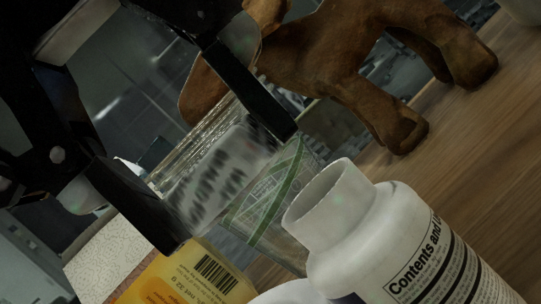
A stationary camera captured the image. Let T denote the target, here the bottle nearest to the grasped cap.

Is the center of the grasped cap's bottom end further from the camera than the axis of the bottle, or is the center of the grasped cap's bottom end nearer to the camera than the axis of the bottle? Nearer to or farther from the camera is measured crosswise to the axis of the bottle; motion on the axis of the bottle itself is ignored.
Nearer

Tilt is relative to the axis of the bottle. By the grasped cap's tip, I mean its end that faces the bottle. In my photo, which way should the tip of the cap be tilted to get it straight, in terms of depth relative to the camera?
Away from the camera

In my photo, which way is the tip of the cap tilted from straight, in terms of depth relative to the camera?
Toward the camera

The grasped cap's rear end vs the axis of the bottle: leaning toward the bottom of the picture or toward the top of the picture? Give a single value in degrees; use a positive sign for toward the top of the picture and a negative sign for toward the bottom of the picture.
1
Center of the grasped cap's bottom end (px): [242, 194]
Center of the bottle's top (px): [314, 191]
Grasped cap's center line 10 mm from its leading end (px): [219, 172]
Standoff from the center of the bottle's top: 17 mm
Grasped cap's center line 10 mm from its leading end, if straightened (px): [218, 172]
